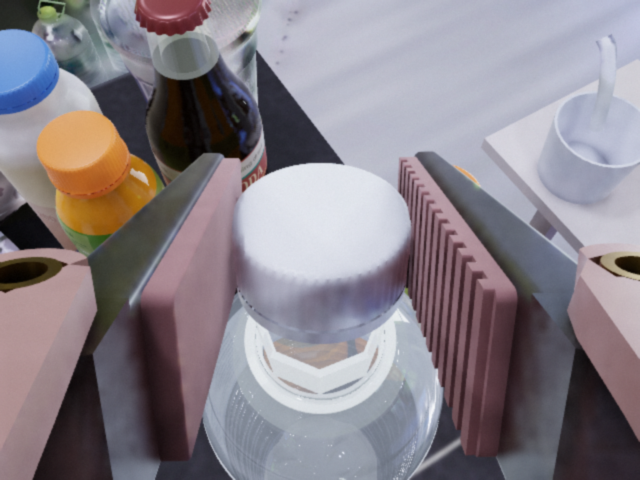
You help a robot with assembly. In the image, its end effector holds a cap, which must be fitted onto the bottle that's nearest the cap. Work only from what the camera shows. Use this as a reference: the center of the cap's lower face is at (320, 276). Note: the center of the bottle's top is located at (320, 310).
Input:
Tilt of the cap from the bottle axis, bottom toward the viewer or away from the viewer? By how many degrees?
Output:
Toward, 18 deg
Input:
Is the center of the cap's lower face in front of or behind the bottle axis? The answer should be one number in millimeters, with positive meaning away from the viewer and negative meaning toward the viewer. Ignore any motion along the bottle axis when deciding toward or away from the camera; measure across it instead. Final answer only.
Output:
4
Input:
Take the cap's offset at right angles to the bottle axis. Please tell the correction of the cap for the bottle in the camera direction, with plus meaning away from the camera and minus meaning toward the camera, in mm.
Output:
-4 mm
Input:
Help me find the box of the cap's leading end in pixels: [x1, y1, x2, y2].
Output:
[236, 221, 405, 344]
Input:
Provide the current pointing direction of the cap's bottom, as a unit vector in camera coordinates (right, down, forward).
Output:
[0.00, 0.73, 0.68]
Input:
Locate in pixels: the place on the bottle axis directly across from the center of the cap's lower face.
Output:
(319, 297)
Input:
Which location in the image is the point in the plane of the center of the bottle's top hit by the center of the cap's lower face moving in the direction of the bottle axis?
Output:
(321, 289)
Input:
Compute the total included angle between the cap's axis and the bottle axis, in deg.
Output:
18 deg
